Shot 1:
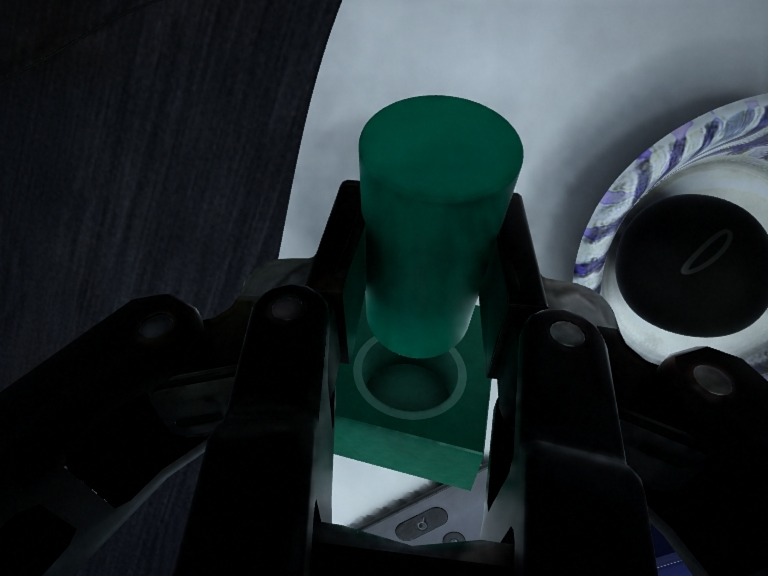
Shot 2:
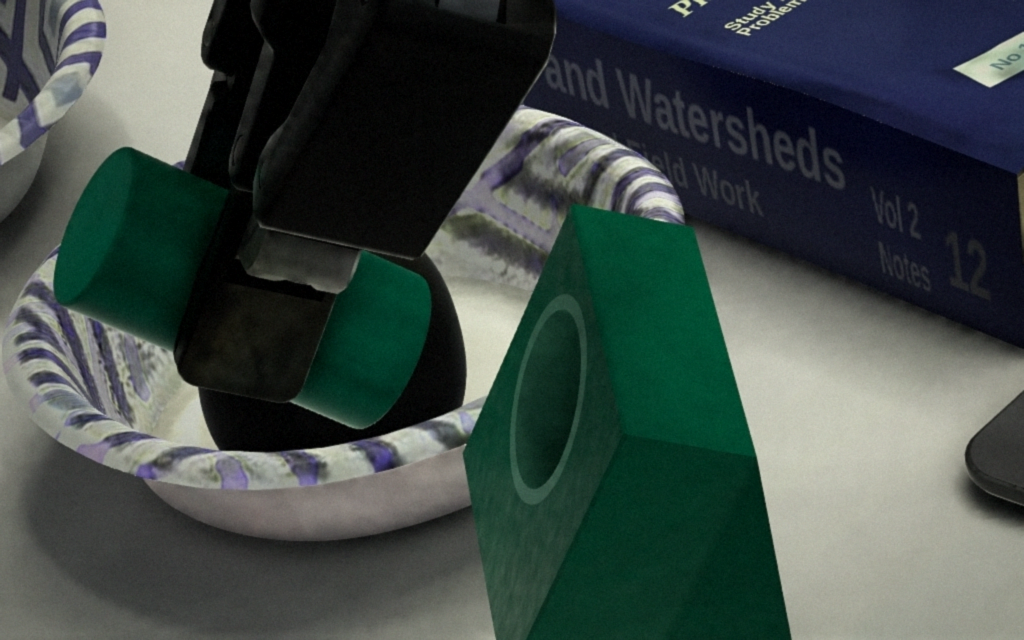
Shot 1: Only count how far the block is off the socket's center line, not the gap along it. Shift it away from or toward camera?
Away
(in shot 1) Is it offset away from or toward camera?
Toward
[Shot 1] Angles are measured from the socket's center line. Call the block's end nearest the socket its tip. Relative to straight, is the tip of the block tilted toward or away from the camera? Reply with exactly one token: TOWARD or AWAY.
AWAY
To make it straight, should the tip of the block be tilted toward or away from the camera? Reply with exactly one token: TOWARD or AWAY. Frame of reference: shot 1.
TOWARD
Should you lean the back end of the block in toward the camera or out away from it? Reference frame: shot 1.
away
